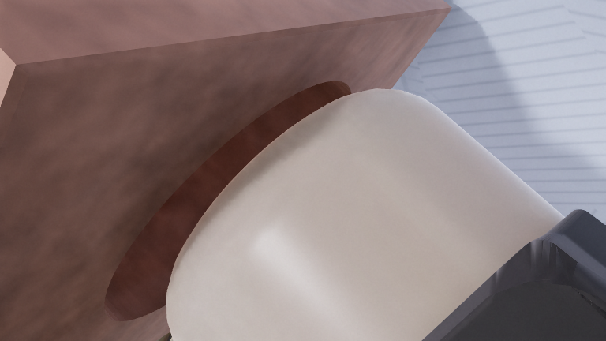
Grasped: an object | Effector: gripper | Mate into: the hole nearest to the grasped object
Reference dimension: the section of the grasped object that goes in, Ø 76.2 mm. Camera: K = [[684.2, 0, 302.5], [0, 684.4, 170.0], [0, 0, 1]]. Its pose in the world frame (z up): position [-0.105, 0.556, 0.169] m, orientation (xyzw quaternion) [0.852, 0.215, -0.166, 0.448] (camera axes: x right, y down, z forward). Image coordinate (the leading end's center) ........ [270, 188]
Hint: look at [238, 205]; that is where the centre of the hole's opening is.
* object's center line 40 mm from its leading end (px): [399, 319]
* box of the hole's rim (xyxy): [104, 81, 350, 321]
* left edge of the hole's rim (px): [120, 321]
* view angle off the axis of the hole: 75°
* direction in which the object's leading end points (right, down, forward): [-0.69, -0.68, 0.25]
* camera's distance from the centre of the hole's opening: 17.4 cm
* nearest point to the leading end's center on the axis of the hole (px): [258, 226]
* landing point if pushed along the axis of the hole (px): [247, 165]
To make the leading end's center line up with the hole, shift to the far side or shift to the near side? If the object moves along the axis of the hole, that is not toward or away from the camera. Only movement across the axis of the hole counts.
far side
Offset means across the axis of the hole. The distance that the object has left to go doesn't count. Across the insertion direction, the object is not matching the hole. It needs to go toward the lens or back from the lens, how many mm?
Back from the lens, 19.4 mm.
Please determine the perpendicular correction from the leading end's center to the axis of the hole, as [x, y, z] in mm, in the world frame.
[0.3, -21.1, -1.1]
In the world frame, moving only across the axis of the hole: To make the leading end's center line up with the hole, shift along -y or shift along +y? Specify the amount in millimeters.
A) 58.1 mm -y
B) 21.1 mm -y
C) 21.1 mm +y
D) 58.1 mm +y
B
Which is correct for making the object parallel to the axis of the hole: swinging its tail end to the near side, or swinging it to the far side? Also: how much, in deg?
far side, 1°
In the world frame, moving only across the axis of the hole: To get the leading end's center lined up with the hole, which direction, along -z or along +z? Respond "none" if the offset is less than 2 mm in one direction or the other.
none
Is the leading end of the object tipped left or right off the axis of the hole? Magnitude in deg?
0°
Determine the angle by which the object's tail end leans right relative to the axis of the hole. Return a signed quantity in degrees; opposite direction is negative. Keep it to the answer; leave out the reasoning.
0
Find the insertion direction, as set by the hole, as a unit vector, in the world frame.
[-0.96, 0.00, -0.26]
